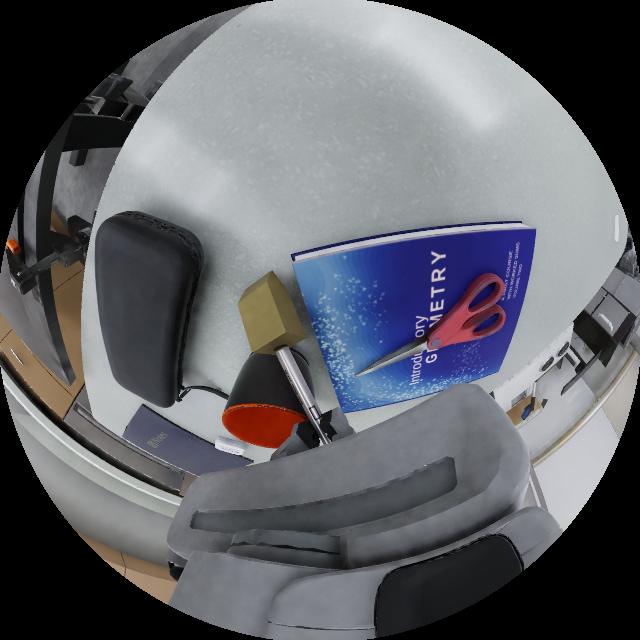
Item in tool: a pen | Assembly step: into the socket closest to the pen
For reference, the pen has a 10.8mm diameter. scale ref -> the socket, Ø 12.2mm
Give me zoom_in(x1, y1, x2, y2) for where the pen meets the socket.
zoom_in(240, 300, 340, 400)
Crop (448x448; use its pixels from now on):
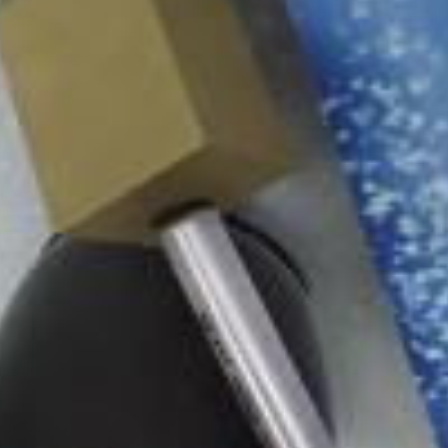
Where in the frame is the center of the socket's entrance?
x=181, y=214
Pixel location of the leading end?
x=185, y=220
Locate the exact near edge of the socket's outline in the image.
x=177, y=204
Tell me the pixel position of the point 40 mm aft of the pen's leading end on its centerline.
x=291, y=431
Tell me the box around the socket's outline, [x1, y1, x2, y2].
[148, 198, 213, 229]
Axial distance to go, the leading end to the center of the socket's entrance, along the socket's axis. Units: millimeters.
2.8 mm
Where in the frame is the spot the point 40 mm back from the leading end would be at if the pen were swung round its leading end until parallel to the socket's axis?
x=274, y=439
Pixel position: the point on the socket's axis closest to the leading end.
x=186, y=228
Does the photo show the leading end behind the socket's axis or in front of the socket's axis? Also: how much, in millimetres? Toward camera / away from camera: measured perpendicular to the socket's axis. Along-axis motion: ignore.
Can't tell exactly from this view: somewhere between 13.0 mm in front and 2.0 mm in front. I'd look again from closer, or from another side.
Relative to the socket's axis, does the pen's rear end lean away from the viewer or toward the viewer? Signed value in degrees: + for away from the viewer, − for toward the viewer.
9.6
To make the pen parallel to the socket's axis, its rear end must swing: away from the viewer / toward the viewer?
toward
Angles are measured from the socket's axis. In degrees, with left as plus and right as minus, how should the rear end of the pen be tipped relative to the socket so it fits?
+4.6°
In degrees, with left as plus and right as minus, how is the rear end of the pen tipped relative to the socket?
-4.6°
